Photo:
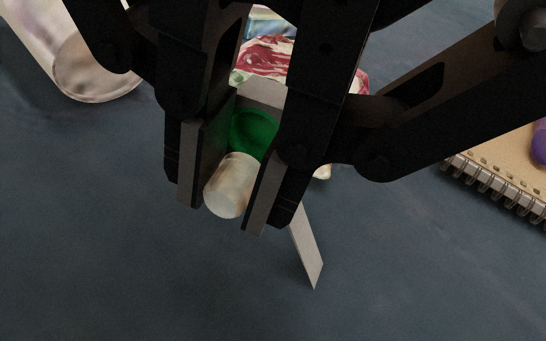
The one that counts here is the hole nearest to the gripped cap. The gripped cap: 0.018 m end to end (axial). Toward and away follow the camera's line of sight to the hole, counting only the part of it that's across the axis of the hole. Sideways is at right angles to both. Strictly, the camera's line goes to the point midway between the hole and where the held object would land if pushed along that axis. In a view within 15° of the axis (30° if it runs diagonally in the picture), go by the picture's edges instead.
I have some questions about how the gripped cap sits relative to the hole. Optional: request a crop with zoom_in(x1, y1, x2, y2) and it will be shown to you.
zoom_in(180, 80, 320, 220)
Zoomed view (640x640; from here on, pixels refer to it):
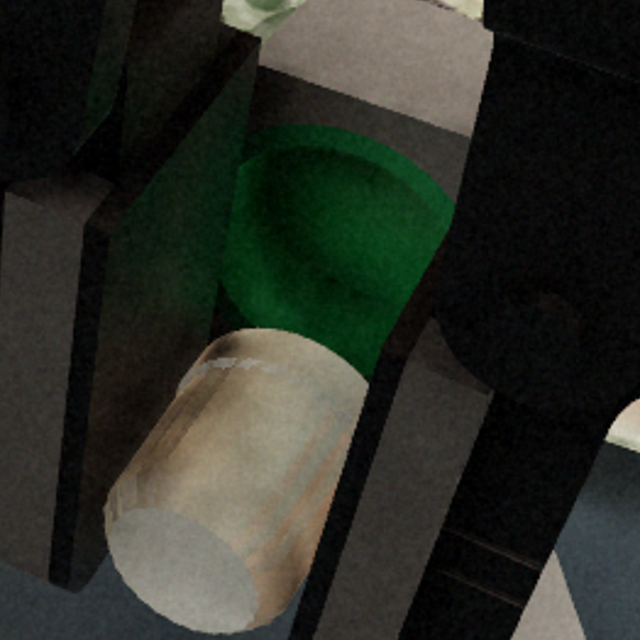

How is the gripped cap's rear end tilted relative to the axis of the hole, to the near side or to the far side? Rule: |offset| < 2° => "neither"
far side

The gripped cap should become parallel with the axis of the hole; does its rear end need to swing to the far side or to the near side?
near side

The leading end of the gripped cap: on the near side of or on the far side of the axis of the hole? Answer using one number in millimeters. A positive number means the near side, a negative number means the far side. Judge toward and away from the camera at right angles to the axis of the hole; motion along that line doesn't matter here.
-8.4

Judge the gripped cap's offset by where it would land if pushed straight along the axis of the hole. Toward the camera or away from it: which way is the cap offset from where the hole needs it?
Away

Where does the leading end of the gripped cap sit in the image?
(292, 410)

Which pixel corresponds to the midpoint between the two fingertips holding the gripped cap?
(243, 491)

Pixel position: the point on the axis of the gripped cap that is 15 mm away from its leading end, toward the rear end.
(199, 545)

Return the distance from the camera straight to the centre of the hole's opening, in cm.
14.1 cm

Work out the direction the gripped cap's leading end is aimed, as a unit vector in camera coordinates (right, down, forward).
[0.38, -0.63, 0.68]

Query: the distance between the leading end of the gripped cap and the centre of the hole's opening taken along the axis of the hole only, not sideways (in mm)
6.6 mm

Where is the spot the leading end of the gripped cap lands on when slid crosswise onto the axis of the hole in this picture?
(297, 309)

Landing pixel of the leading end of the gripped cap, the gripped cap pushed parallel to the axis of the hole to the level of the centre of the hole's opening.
(326, 362)

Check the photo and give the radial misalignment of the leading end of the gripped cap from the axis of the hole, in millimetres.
9.3 mm
